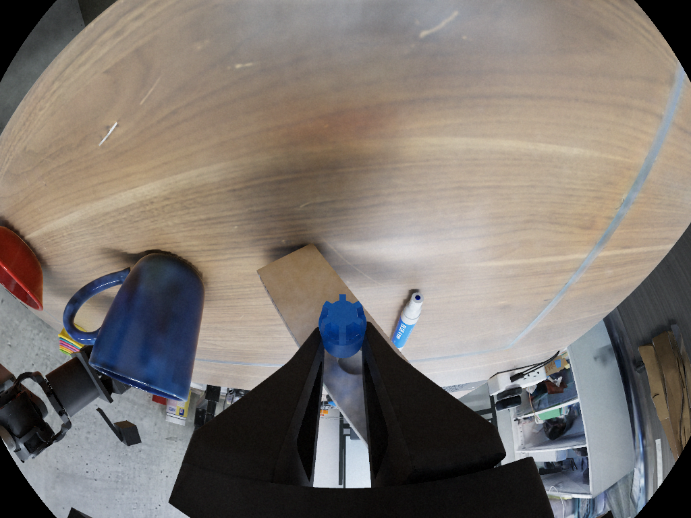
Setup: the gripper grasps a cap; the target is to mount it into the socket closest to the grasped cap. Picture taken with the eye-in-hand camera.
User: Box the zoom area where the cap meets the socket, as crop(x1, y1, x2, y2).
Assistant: crop(280, 280, 390, 390)
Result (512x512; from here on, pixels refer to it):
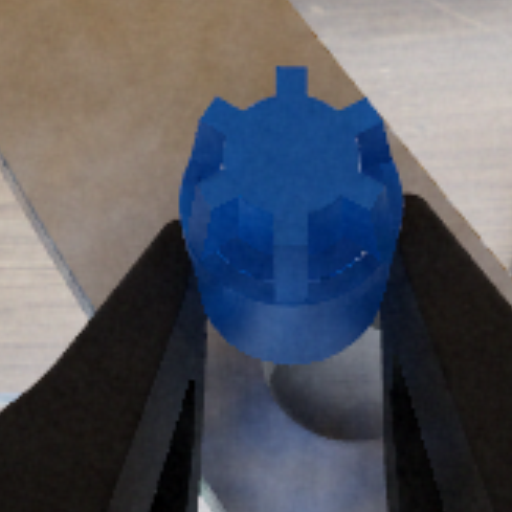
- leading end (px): (291, 276)
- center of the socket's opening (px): (352, 355)
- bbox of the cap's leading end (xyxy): [197, 190, 385, 366]
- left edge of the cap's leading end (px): (197, 272)
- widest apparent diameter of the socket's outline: 180 px
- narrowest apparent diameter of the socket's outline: 167 px
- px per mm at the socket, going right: 9.2
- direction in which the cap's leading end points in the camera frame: [-0.01, 0.59, 0.81]
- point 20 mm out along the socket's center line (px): (358, 291)
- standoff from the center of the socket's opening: 19.8 mm
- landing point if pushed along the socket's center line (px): (294, 342)
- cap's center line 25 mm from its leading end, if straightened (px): (286, 157)
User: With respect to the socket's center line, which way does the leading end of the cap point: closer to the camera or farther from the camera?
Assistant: farther
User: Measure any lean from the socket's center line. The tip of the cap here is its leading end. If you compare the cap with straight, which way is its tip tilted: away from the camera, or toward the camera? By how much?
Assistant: Away from the camera, 3 degrees
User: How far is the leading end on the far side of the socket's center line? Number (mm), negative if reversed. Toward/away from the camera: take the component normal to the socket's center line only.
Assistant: 1.4
